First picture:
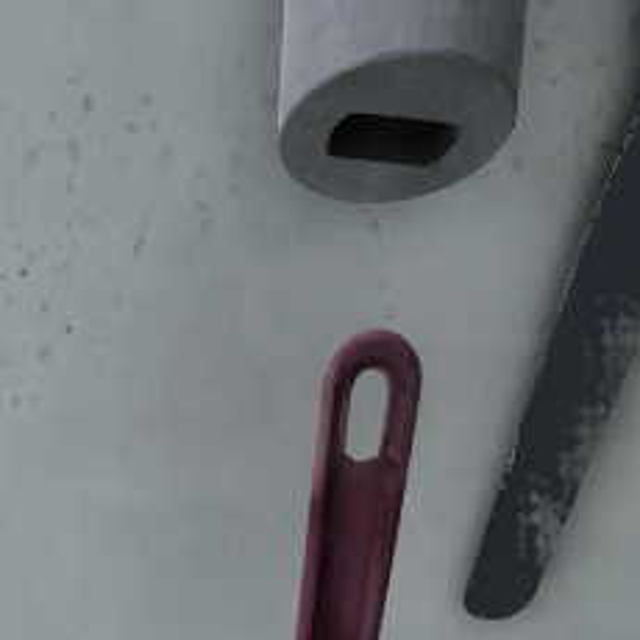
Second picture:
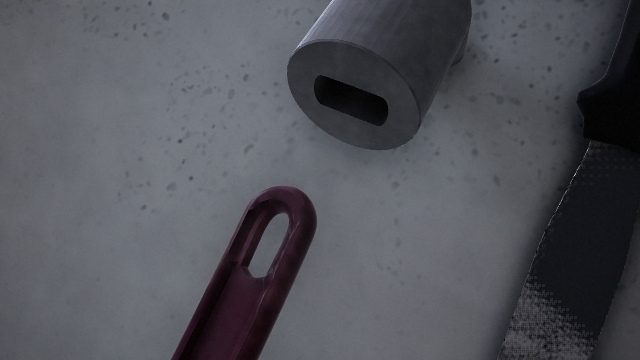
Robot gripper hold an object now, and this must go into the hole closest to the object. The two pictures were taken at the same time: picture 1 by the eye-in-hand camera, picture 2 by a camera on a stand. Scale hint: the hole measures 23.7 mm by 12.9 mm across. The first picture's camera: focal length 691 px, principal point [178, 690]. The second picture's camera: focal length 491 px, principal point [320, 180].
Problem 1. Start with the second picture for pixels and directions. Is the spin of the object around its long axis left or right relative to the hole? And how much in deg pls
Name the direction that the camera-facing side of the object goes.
left, 13°
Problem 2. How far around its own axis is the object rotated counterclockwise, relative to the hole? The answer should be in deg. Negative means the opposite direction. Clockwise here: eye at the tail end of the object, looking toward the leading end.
13
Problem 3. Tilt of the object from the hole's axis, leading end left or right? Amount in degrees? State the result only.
left, 6°
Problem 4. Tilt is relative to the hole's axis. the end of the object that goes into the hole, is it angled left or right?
left
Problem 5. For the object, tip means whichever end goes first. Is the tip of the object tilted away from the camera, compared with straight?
No
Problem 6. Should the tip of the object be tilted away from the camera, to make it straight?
Yes
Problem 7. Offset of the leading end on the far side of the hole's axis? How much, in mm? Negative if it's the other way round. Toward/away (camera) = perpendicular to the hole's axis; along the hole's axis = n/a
0
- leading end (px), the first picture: [377, 328]
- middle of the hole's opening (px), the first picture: [391, 140]
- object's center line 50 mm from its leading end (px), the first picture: [345, 581]
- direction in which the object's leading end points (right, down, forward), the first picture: [0.03, -0.92, -0.38]
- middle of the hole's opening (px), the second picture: [350, 100]
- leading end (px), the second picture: [296, 188]
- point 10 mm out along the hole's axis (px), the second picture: [335, 125]
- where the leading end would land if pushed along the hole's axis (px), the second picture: [350, 100]
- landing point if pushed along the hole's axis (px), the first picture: [392, 140]
